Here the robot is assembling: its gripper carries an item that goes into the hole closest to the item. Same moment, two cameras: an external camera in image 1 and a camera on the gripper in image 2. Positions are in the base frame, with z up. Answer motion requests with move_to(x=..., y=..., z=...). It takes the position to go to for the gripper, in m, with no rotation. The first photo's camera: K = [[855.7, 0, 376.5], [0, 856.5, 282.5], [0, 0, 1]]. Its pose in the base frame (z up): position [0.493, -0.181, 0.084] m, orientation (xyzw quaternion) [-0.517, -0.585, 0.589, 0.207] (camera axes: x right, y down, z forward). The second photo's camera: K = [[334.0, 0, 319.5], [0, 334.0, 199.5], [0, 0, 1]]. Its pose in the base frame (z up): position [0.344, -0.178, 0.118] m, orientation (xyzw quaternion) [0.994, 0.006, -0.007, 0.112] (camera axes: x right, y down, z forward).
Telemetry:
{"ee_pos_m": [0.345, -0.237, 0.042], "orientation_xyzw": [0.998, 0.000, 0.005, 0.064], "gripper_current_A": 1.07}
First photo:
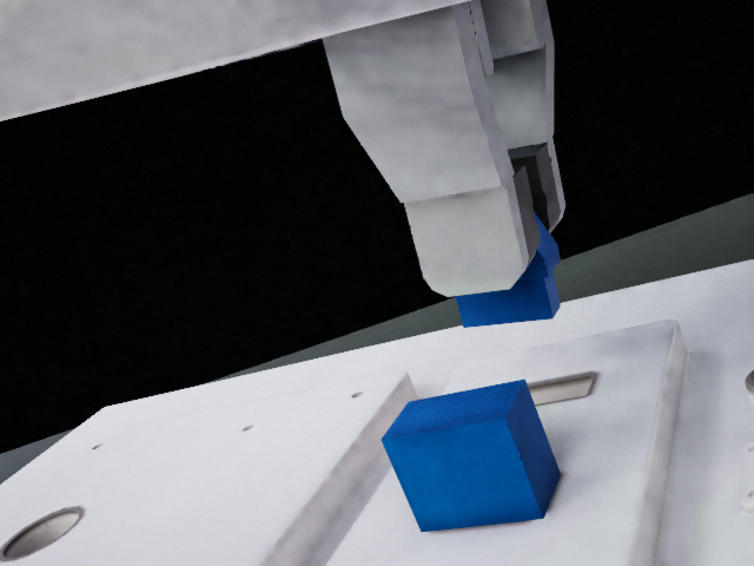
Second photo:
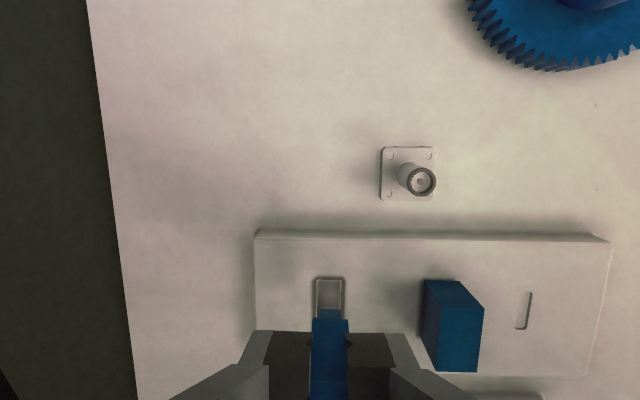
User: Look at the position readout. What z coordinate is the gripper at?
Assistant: 0.042 m
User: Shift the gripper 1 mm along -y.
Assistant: move_to(x=0.345, y=-0.238, z=0.042)
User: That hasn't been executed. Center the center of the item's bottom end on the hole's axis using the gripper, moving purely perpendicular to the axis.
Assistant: move_to(x=0.345, y=-0.237, z=0.042)
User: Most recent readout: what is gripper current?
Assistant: 1.07 A
